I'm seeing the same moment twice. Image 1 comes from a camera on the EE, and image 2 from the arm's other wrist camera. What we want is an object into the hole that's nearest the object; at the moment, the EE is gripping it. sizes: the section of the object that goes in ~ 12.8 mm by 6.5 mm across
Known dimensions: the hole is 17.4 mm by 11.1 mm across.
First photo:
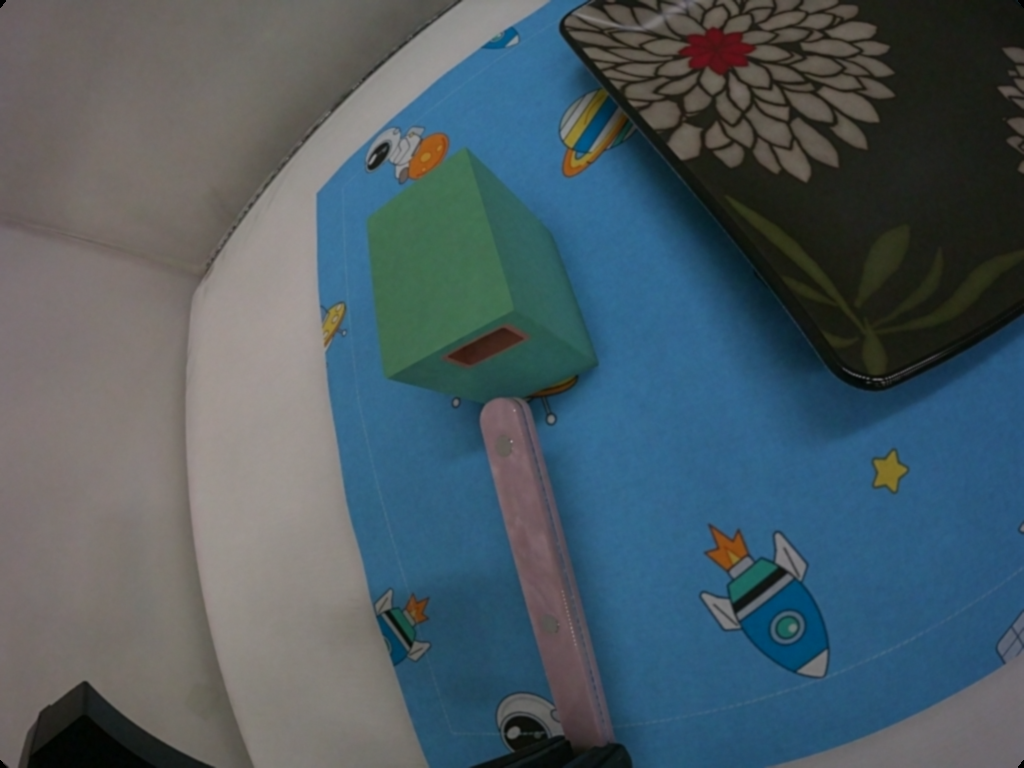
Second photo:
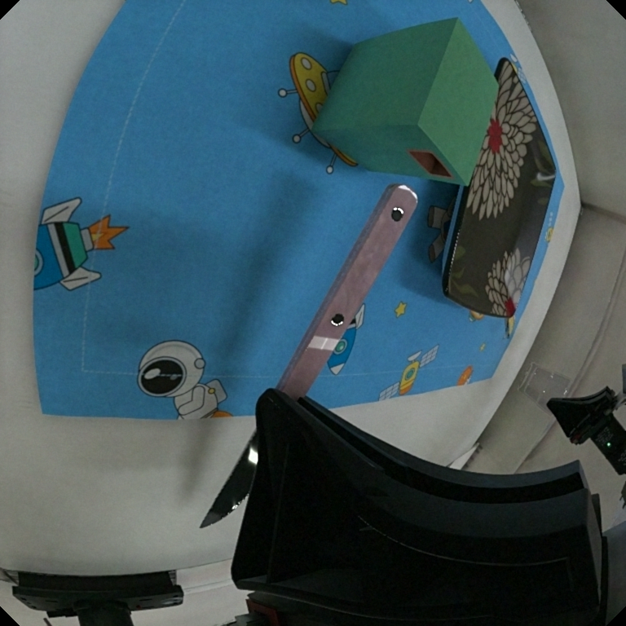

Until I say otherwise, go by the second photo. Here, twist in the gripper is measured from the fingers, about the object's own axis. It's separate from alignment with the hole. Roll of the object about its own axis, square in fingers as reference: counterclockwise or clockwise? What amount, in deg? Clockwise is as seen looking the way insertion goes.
6° counterclockwise
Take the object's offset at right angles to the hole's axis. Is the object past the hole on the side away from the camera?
Yes
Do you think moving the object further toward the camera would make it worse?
No
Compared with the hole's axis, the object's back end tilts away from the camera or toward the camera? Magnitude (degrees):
1° away
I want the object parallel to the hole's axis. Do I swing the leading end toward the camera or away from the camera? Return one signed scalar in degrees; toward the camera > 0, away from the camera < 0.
-1
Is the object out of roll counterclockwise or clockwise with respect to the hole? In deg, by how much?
13° counterclockwise
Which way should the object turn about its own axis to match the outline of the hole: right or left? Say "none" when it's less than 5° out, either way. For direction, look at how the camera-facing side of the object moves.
right
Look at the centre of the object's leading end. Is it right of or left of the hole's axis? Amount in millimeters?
5.4 mm left
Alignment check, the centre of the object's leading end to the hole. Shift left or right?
right
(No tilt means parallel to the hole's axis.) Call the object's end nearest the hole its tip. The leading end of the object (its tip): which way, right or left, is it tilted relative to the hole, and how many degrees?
Right, 6°
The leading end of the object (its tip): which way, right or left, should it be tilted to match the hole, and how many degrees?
Left, 6°
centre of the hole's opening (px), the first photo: [485, 347]
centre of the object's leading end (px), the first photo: [500, 399]
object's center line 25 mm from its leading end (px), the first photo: [525, 496]
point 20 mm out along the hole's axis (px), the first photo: [504, 423]
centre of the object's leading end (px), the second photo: [406, 186]
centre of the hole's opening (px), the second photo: [431, 164]
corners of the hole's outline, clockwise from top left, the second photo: [407, 151], [432, 153], [452, 177], [429, 173]
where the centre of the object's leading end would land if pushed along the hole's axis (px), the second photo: [417, 160]
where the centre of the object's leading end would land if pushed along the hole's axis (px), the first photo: [489, 355]
